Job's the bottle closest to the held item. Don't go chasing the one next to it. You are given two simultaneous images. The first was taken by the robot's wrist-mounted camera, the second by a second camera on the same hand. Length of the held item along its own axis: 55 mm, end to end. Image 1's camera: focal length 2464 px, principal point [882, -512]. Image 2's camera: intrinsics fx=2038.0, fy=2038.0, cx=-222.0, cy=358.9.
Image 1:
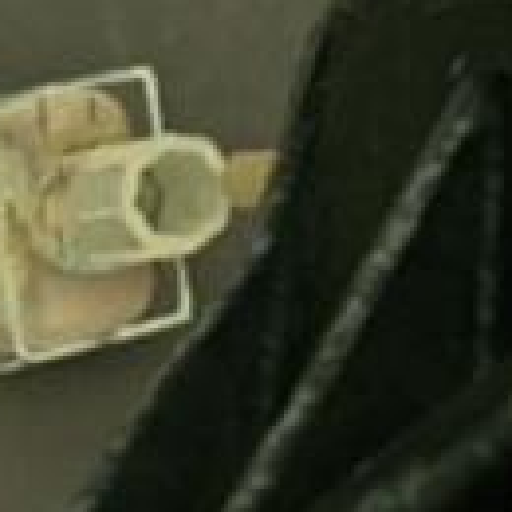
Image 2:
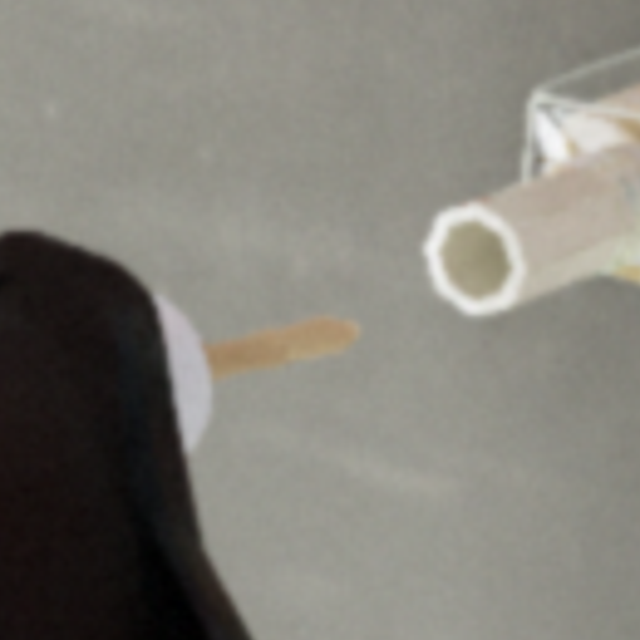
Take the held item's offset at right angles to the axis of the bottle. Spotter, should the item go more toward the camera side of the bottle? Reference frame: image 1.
No

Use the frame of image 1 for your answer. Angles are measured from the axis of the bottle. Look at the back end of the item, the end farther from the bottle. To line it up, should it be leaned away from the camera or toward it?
Toward it

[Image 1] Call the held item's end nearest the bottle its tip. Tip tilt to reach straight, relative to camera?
7° away from the camera.

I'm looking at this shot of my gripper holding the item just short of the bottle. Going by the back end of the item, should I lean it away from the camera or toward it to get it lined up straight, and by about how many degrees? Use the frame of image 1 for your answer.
Toward the camera, 7°
